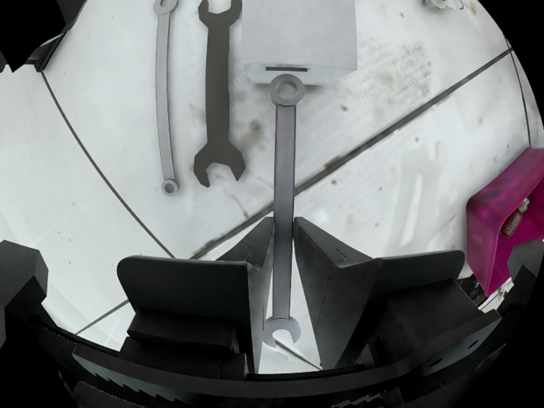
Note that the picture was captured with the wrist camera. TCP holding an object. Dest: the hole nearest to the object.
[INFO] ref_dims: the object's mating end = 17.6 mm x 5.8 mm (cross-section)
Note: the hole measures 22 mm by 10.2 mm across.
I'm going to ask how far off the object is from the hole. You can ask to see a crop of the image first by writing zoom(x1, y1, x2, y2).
zoom(180, 30, 360, 210)
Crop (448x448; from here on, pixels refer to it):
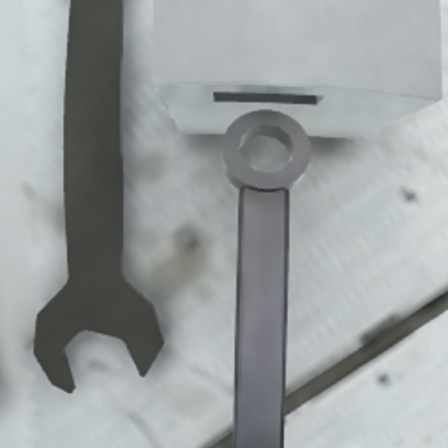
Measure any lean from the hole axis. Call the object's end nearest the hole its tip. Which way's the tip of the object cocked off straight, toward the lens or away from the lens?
Away
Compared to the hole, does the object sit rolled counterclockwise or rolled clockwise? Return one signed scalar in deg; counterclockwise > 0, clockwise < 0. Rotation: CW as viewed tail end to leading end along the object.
-1.2
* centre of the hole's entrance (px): [267, 98]
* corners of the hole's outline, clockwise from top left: [213, 92], [325, 96], [316, 105], [214, 101]
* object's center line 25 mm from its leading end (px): [265, 228]
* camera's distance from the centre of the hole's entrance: 12.0 cm
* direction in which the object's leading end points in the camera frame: [0.01, -0.99, -0.12]
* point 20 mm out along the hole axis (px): [266, 190]
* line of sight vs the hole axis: 78.3 degrees
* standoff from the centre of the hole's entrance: 3.9 mm
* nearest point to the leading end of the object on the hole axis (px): [267, 115]
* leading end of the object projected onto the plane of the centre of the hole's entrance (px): [265, 97]
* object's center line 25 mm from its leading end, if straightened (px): [264, 232]
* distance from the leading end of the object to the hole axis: 0.4 mm
